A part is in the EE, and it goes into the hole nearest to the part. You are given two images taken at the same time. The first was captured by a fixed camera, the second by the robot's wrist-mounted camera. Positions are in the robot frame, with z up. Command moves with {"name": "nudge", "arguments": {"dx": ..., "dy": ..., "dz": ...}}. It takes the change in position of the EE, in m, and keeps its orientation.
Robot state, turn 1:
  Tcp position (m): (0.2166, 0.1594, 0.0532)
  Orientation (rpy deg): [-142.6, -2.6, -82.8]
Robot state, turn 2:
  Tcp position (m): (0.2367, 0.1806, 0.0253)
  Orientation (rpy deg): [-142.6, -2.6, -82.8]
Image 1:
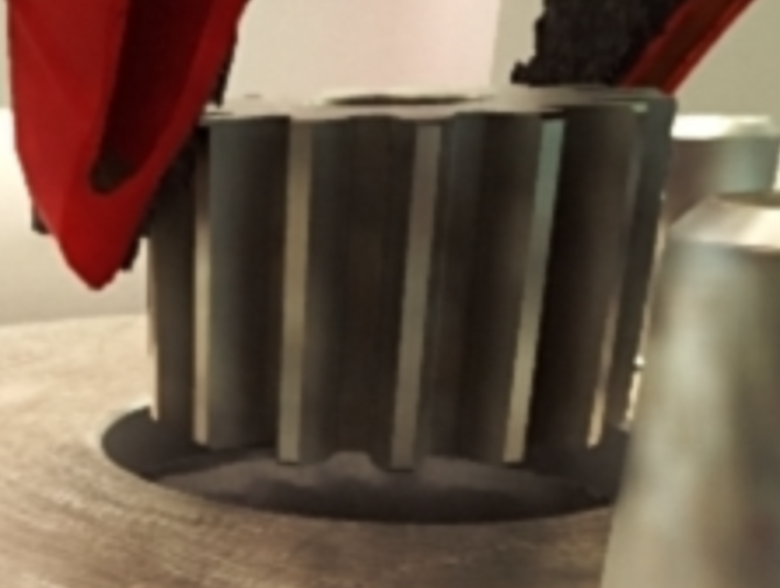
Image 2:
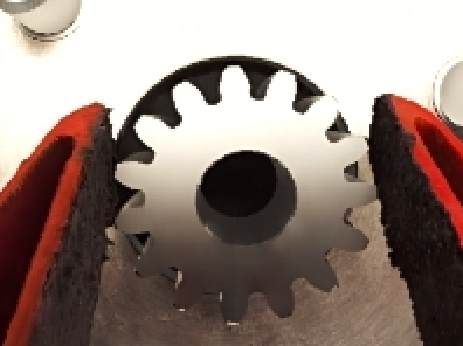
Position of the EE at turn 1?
(0.2166, 0.1594, 0.0532)
